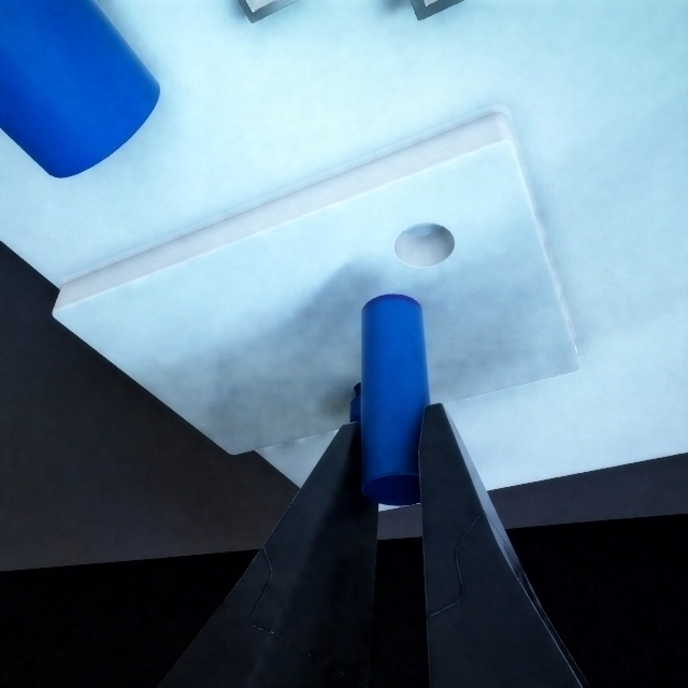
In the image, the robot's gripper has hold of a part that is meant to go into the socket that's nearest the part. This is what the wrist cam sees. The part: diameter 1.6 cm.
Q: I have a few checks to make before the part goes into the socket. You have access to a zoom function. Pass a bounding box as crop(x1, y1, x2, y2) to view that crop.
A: crop(180, 130, 580, 530)
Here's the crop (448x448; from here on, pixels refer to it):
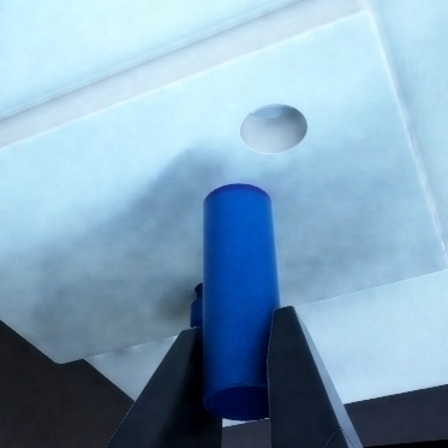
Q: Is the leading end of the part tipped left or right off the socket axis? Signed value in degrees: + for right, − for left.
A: 1
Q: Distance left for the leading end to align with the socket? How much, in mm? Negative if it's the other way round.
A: -10.3
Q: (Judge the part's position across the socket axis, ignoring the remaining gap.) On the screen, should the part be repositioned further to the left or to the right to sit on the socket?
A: It should be repositioned further to the right.
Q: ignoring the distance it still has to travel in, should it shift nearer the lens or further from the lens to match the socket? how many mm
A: further from the lens, 2.1 mm
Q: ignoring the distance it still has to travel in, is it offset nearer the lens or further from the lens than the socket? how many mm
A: nearer the lens, 2.1 mm
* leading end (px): (237, 205)
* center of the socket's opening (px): (273, 130)
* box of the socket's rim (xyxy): [241, 104, 306, 154]
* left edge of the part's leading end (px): (202, 208)
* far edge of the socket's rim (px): (274, 153)
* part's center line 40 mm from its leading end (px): (244, 361)
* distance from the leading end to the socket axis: 10.5 mm
